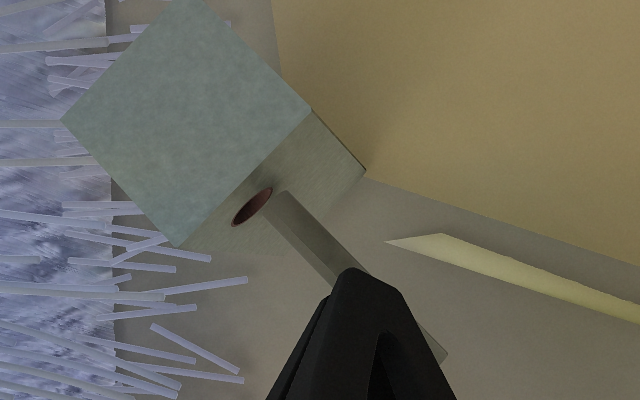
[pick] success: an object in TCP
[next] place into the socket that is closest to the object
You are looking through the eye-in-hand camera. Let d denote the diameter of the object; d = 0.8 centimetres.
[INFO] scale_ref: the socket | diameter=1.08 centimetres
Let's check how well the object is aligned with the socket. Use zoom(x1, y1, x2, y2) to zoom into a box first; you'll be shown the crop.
zoom(230, 130, 390, 290)
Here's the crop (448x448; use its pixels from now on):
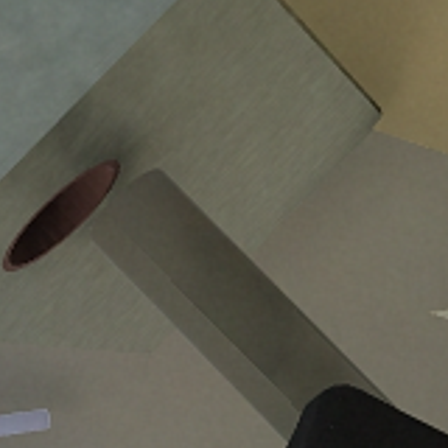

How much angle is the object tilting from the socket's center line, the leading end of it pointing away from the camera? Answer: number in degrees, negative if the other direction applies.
-2

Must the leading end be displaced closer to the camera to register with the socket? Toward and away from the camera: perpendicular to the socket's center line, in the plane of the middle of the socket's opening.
Yes

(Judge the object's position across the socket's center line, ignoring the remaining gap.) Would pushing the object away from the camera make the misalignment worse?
Yes

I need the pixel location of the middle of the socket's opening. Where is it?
[61, 216]

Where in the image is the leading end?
[123, 202]

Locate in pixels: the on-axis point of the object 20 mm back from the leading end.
[300, 382]

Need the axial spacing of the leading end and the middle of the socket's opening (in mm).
2.0 mm

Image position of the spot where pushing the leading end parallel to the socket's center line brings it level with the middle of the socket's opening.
[107, 184]

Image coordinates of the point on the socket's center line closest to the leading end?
[78, 233]

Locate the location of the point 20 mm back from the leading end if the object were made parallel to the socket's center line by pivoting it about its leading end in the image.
[297, 383]
